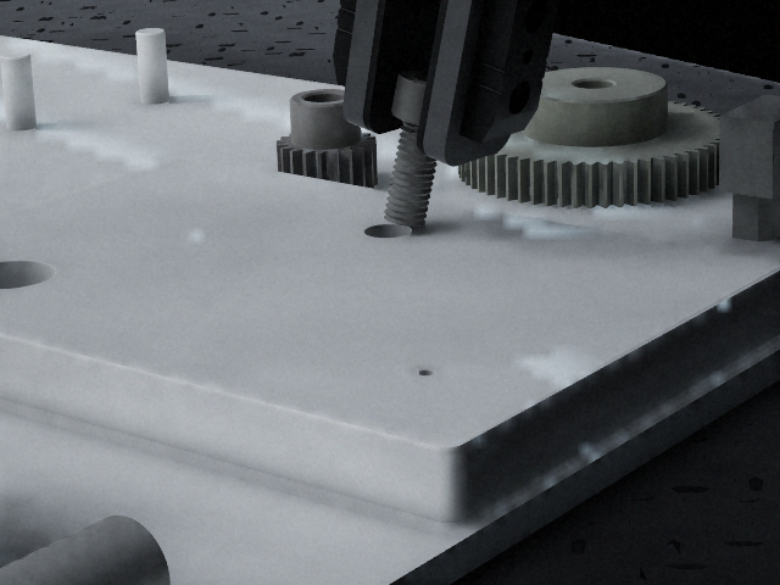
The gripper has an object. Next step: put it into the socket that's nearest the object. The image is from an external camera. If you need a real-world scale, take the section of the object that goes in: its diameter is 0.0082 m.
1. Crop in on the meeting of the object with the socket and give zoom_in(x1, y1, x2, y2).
zoom_in(350, 130, 490, 270)
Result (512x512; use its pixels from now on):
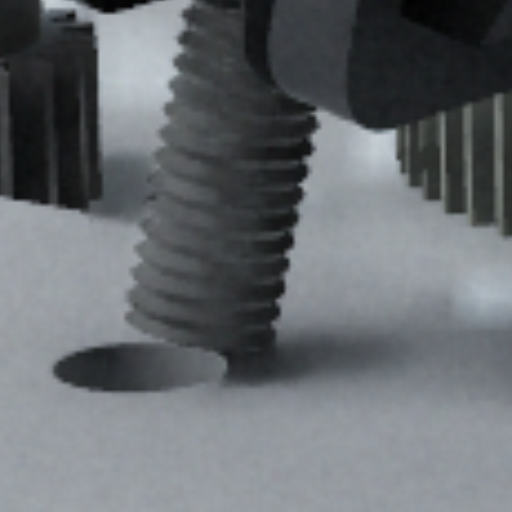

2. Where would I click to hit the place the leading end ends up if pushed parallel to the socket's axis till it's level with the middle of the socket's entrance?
(199, 363)

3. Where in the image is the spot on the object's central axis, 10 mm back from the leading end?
(234, 147)

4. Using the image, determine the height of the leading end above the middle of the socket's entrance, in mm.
1.9

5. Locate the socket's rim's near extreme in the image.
(140, 390)

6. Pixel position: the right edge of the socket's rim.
(225, 362)

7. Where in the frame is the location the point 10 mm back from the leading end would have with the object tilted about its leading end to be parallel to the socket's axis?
(192, 145)

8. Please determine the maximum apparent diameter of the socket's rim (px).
170

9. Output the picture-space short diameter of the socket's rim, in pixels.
50

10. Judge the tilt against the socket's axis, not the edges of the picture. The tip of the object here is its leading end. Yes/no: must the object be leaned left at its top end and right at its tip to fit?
yes

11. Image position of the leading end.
(198, 328)

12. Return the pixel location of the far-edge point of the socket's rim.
(139, 340)

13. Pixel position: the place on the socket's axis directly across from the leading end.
(138, 330)

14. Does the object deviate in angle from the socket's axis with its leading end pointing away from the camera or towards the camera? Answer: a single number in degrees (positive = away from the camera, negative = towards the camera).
-1

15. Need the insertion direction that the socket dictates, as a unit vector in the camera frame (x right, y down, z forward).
[0.03, 0.95, 0.32]
